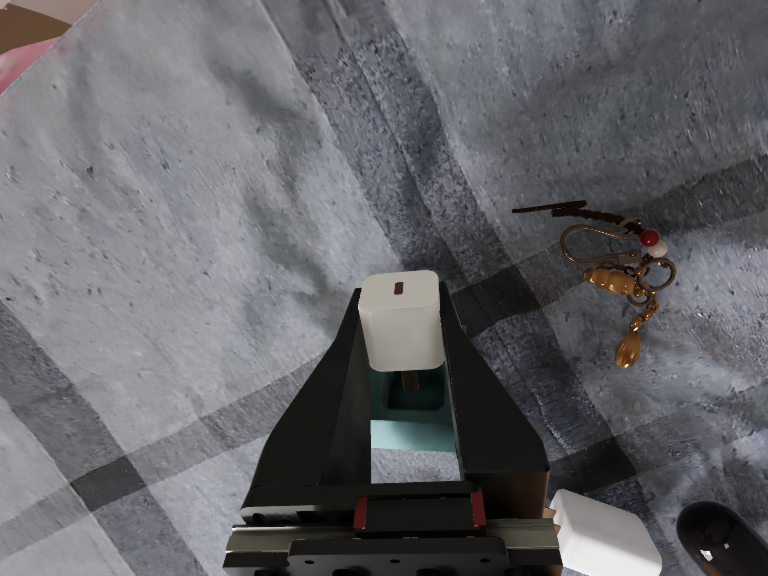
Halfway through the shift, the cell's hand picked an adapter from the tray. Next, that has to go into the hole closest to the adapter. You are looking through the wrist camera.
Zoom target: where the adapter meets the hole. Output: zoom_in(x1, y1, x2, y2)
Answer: zoom_in(290, 270, 540, 520)
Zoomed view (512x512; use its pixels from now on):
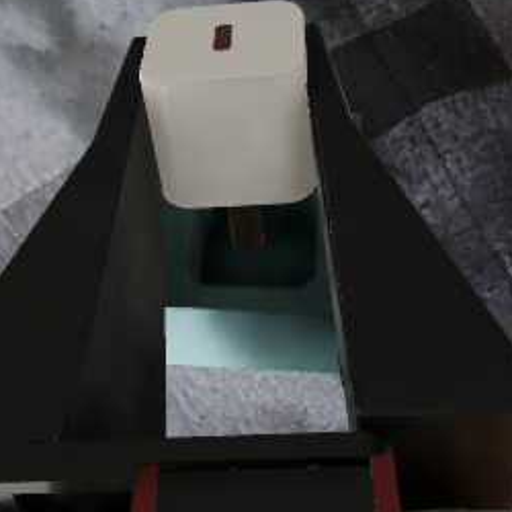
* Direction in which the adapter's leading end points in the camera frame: [0.14, 0.85, 0.51]

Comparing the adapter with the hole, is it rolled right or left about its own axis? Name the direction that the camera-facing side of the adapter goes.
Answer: Right
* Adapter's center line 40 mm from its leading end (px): (226, 59)

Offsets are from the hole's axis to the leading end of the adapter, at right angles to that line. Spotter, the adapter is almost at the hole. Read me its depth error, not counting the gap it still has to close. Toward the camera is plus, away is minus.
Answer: +8 mm

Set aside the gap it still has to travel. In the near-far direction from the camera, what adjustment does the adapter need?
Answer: Move it farther from the camera.
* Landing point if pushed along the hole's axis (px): (257, 267)
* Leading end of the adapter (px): (249, 223)
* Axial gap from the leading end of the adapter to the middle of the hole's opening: 17 mm
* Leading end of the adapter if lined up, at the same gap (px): (245, 190)

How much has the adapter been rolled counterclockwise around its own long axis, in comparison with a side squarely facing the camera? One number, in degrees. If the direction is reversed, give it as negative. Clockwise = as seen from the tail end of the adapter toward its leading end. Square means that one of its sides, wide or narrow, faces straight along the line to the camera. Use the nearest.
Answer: -7
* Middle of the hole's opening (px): (253, 235)

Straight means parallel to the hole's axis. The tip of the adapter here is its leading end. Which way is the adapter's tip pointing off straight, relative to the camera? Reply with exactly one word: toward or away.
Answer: toward

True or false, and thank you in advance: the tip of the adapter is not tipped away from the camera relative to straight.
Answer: True

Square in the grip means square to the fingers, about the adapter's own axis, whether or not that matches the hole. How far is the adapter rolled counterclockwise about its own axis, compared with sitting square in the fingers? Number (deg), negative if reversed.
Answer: -1
